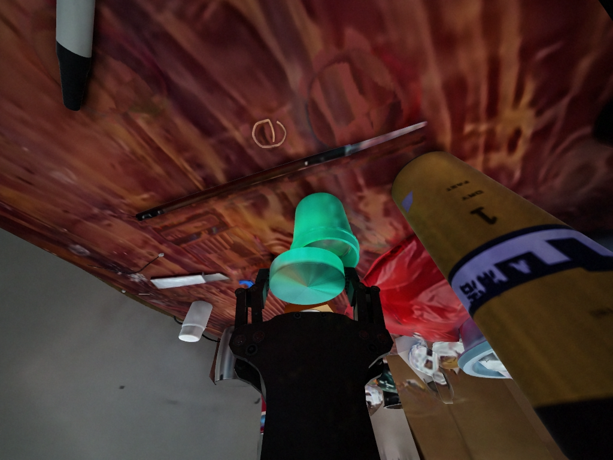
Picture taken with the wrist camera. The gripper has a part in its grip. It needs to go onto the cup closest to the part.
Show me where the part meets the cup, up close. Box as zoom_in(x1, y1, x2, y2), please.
zoom_in(220, 190, 420, 390)
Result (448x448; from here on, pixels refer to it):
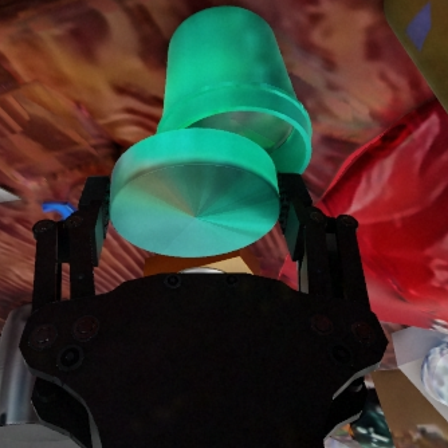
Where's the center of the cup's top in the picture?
[235, 160]
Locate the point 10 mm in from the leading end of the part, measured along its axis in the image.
[194, 205]
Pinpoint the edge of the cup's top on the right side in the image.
[312, 154]
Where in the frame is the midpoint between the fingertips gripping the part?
[193, 185]
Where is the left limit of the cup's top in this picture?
[160, 165]
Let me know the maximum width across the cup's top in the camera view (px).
151
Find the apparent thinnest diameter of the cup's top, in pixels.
95
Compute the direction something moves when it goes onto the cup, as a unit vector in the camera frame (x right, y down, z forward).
[-0.03, -0.67, 0.75]
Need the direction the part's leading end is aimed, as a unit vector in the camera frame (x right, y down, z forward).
[-0.03, -0.67, 0.74]
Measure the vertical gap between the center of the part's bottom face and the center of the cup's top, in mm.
3.5
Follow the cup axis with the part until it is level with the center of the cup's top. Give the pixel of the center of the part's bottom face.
[193, 176]
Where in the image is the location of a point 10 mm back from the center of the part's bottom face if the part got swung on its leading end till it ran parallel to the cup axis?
[194, 205]
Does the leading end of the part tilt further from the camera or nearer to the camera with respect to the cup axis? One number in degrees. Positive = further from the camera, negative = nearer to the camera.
-1
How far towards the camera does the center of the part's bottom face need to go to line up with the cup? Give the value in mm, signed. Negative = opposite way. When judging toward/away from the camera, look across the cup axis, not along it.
8.4
